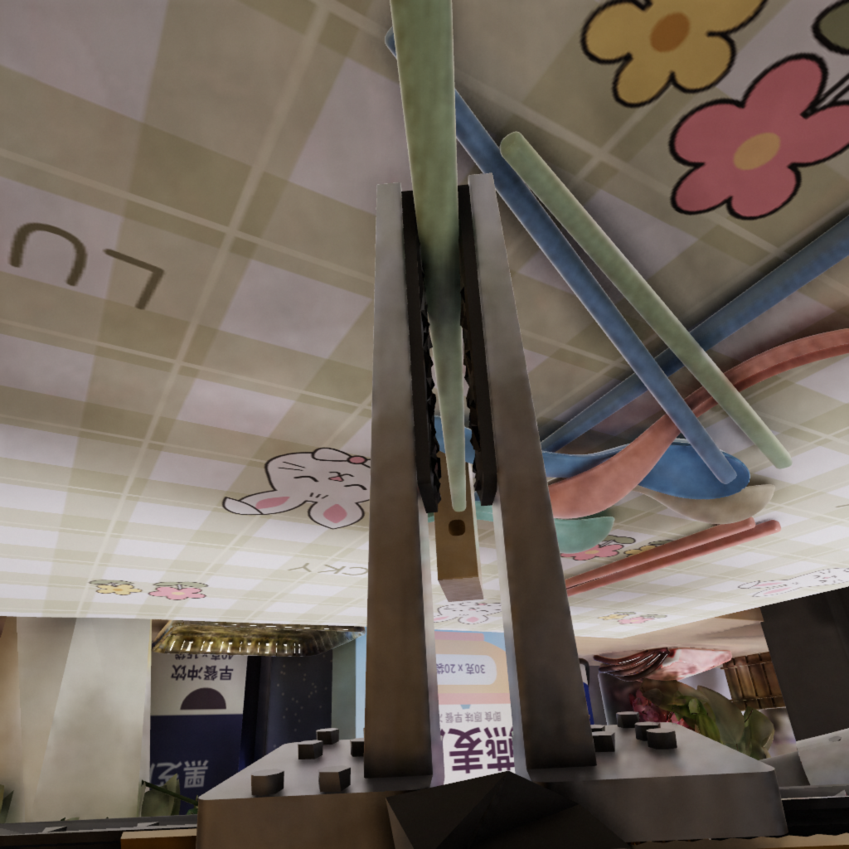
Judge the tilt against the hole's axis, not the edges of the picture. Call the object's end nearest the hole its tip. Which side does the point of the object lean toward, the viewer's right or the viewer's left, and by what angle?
The viewer's left, 3°
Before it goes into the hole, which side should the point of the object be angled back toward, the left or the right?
It should be angled back toward the right.
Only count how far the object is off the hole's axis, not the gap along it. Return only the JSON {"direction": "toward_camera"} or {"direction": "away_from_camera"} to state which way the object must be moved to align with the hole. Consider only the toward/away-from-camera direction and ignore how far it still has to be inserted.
{"direction": "toward_camera"}
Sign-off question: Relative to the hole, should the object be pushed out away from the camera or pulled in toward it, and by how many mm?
In toward the camera, 1.5 mm
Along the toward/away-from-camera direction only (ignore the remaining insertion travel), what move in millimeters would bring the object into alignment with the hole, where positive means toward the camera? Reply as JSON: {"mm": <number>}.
{"mm": 1.5}
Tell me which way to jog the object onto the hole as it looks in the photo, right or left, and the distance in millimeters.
Left, 2.9 millimeters
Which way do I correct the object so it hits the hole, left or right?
left
